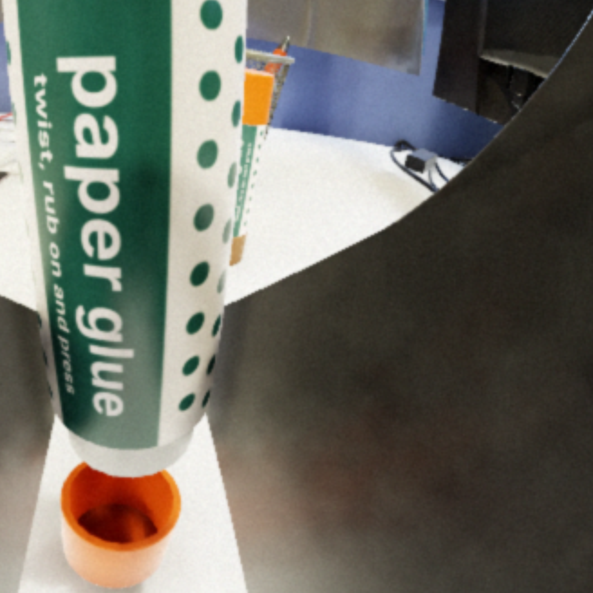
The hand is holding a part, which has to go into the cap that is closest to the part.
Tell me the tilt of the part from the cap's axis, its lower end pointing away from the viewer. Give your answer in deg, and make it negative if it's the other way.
+1
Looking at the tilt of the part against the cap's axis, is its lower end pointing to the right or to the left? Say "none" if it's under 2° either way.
right
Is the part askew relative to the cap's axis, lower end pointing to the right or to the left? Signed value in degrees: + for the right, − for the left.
+5
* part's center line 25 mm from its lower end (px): (130, 318)
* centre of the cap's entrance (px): (121, 497)
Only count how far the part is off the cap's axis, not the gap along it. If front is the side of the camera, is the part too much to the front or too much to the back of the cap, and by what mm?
Too much to the front, 2.2 mm.
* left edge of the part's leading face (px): (68, 420)
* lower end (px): (130, 425)
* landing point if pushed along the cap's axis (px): (119, 505)
